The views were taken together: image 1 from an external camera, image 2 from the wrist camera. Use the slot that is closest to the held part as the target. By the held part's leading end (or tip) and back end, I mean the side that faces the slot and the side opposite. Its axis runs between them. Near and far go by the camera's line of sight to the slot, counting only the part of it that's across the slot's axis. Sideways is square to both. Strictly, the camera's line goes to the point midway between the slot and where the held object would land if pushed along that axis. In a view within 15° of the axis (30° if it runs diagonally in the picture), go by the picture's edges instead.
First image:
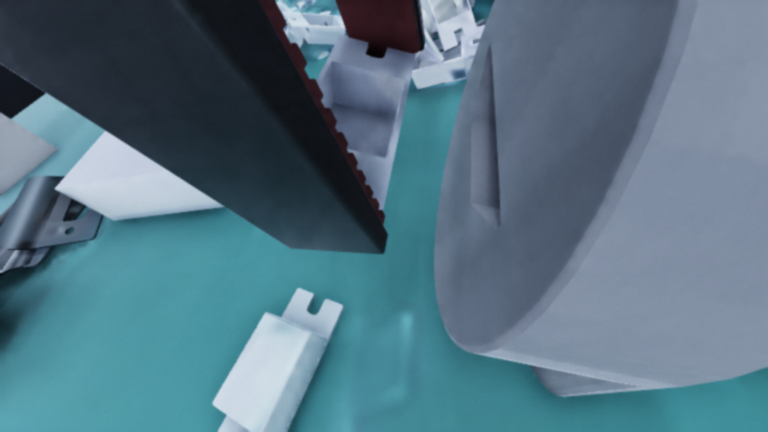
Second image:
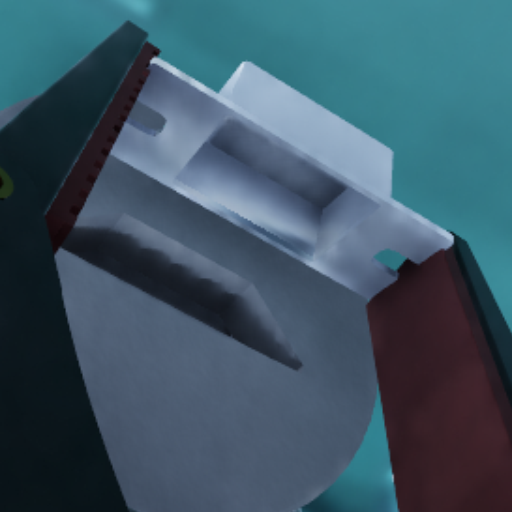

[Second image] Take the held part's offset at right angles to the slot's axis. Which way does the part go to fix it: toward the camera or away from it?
Toward the camera, 7.1 mm.

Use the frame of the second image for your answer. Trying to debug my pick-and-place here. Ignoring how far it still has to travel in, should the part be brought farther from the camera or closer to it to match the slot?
Closer
